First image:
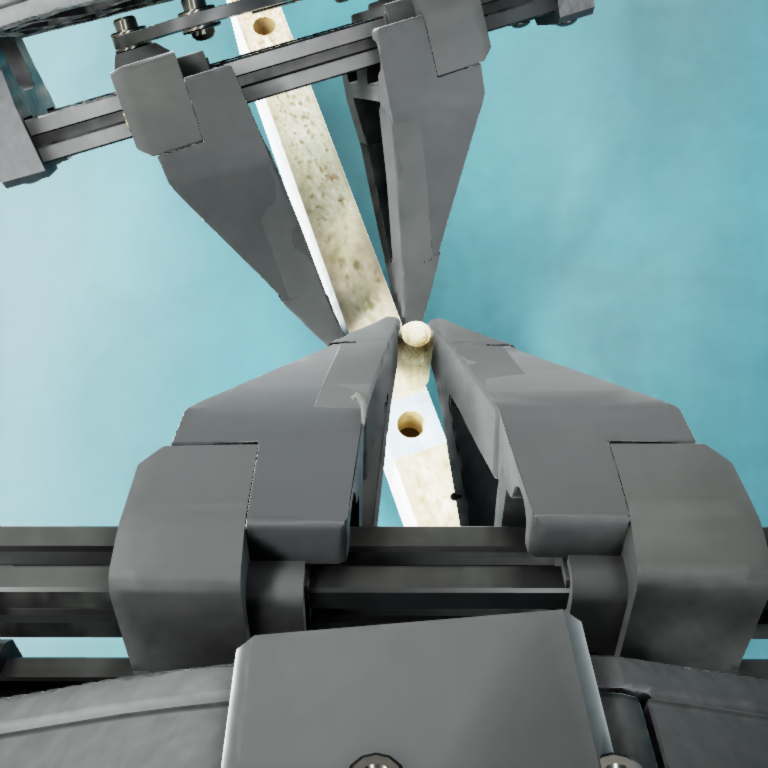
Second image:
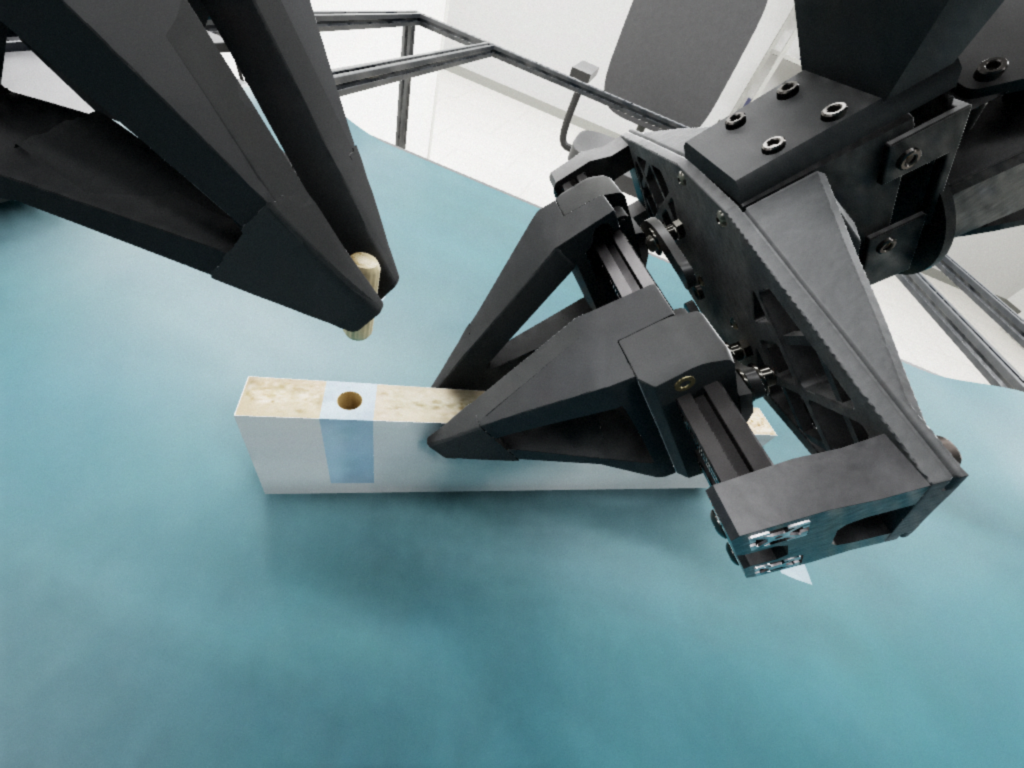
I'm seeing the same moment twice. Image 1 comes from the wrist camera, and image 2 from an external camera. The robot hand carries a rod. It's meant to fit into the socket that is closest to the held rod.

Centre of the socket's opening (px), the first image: (410, 424)
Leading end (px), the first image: (412, 378)
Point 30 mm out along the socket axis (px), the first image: (414, 391)
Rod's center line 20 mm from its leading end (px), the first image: (415, 343)
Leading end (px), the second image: (357, 332)
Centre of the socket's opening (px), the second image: (349, 400)
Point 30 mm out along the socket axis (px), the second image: (348, 336)
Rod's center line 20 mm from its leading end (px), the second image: (362, 276)
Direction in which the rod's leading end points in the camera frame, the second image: [-0.34, 0.62, 0.71]
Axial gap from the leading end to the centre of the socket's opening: 0.032 m
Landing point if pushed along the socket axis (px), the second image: (357, 401)
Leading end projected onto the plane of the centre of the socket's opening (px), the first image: (409, 416)
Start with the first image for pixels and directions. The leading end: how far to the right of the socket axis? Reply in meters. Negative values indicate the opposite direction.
-0.001
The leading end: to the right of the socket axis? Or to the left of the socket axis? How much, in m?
Left, 0.001 m
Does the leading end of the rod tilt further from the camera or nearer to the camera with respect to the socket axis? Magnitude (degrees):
Nearer, 4 deg
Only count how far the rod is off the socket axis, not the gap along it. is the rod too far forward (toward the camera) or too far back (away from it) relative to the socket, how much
too far back, 2 mm
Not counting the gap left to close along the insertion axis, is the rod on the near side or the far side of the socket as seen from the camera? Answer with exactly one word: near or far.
far
